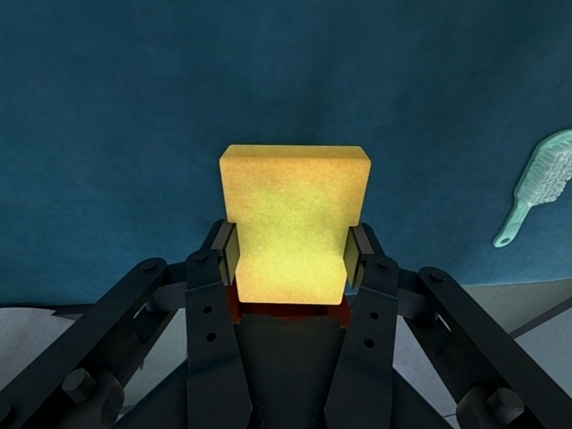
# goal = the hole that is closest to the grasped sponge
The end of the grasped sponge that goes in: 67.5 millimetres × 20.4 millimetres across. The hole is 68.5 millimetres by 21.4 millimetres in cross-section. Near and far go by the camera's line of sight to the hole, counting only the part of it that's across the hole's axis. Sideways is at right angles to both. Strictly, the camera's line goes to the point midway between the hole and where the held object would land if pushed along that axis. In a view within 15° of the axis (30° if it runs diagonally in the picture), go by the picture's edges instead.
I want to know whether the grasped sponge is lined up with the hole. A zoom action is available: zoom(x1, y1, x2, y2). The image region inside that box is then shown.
zoom(160, 130, 450, 420)
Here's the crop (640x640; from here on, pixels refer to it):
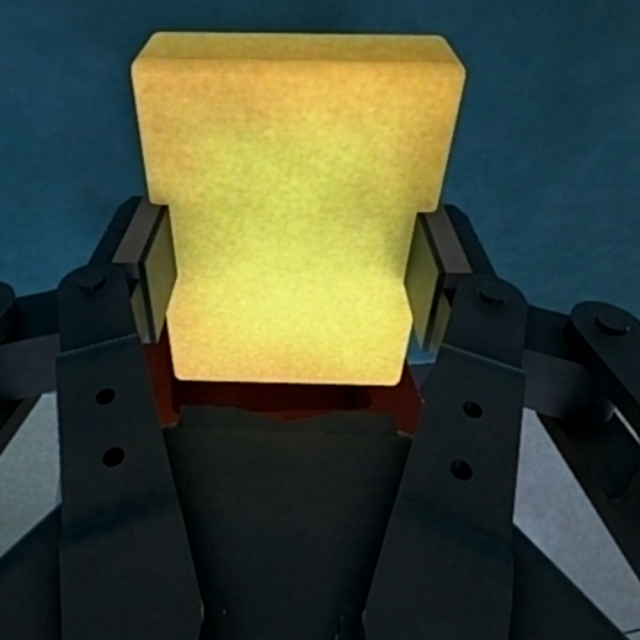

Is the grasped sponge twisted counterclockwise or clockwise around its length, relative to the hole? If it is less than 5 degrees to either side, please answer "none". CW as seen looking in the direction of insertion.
Clockwise

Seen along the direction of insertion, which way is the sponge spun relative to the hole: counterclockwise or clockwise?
It's spun clockwise.

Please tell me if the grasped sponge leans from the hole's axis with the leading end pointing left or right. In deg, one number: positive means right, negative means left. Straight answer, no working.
18

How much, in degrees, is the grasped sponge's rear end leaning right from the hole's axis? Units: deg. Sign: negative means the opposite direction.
-18
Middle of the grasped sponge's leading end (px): [287, 357]
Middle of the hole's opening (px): [274, 380]
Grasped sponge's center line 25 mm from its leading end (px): [287, 300]
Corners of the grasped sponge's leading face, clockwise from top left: [186, 329], [389, 334], [399, 387], [174, 382]
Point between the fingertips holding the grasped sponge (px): [291, 215]
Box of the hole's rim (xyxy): [170, 351, 374, 415]
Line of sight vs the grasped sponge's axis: 38 degrees
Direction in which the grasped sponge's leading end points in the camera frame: [0.01, 0.83, 0.56]
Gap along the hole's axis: 16 mm
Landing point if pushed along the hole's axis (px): [272, 383]
